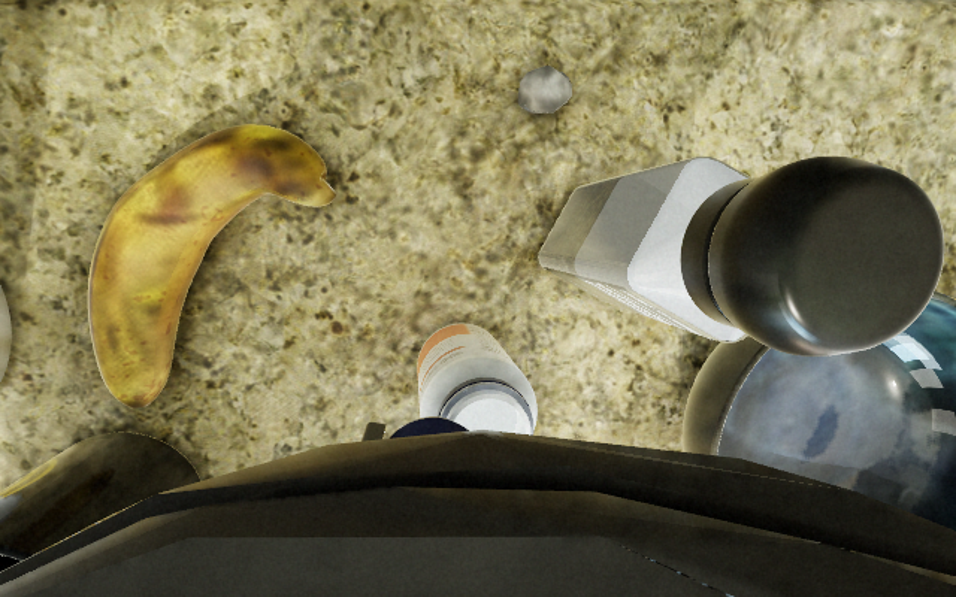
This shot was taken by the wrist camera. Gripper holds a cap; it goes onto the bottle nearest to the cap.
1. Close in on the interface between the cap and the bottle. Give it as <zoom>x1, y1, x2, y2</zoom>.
<zoom>190, 277, 510, 597</zoom>
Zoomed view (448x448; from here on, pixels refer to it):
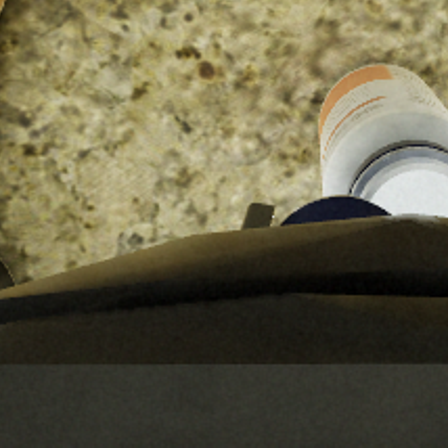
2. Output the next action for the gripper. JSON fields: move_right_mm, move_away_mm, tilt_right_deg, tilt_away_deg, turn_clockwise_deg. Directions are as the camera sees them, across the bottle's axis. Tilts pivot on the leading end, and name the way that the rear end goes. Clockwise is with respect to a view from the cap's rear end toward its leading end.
{"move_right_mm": 22.9, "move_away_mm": -0.5, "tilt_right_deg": -4, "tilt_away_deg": 16, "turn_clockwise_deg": 0}
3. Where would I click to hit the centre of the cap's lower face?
[338, 276]
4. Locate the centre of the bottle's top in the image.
[418, 221]
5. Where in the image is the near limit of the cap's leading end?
[319, 197]
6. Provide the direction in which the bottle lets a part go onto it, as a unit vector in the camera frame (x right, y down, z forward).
[-0.14, -0.13, 0.98]
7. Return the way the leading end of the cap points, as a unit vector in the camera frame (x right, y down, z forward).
[-0.15, 0.16, 0.98]
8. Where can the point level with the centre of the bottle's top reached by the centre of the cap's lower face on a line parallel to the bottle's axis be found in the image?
[335, 246]
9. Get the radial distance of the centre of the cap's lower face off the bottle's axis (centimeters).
2.29 cm
